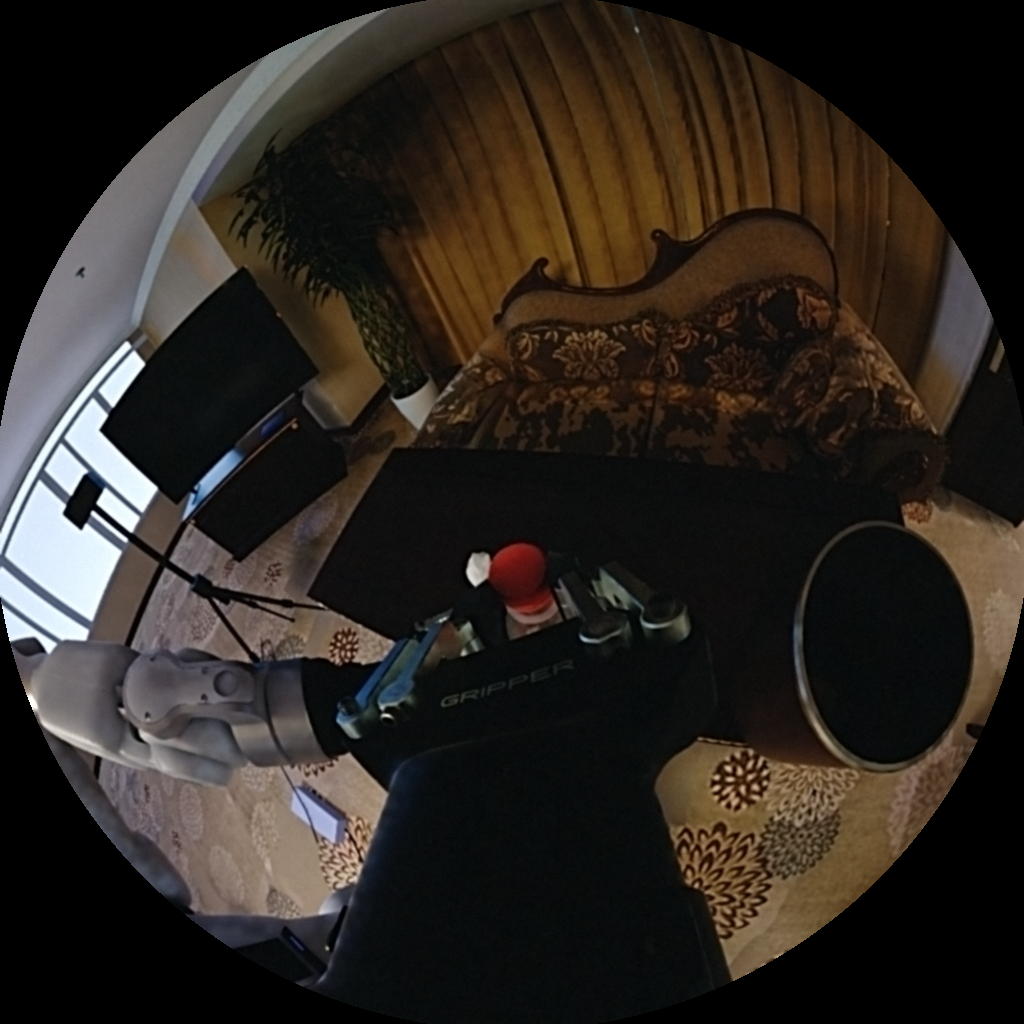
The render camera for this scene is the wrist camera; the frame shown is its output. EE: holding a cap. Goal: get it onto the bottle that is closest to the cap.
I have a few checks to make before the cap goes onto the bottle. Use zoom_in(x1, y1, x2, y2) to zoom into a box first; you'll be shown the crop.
zoom_in(450, 540, 570, 660)
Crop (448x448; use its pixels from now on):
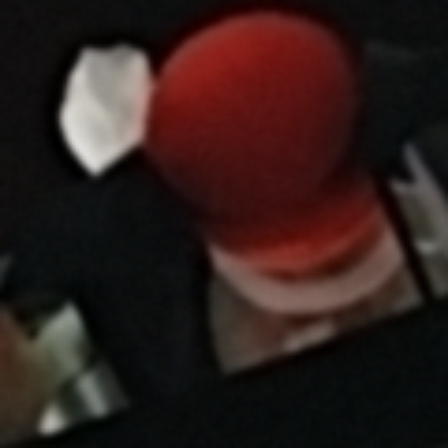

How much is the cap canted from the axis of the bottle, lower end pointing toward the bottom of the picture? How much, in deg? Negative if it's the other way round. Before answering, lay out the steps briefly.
Lower end at (285, 162)
10 mm back along its center line: (266, 134)
If it were straight, that would be at (263, 131)
The difference has a component of 3.4 px toward the bottom of the picture
At about 6.88 px/mm, that's 3.4 / 6.88 = 0.5 mm
Its top leans asin(0.5 / 10) = 3° that way, so its lower end points toward the top of the picture
Final answer: -3

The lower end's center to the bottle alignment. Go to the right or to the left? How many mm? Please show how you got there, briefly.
Lower end at (285, 162), bottle at (309, 202)
Gap along the axis ≈ 13.3 mm
Pushed straight on, it lands at (311, 199)
Its miss has a component of 2.2 px to the right
Scale that way ≈ 6.74 px/mm
Offset = 2.2 / 6.74 = 0.3 mm
Final answer: 0.3 mm left

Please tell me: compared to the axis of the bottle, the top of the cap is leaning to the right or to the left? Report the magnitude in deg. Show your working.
Lower end at (285, 162)
10 mm back along its center line: (266, 134)
If it were straight, that would be at (263, 131)
The difference has a component of 2.3 px to the right
At about 7.46 px/mm, that's 2.3 / 7.46 = 0.3 mm
Its top leans asin(0.3 / 10) = 2° that way, so its lower end points to the left
Final answer: 2 deg right
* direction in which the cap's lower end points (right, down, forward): [0.29, 0.53, 0.80]
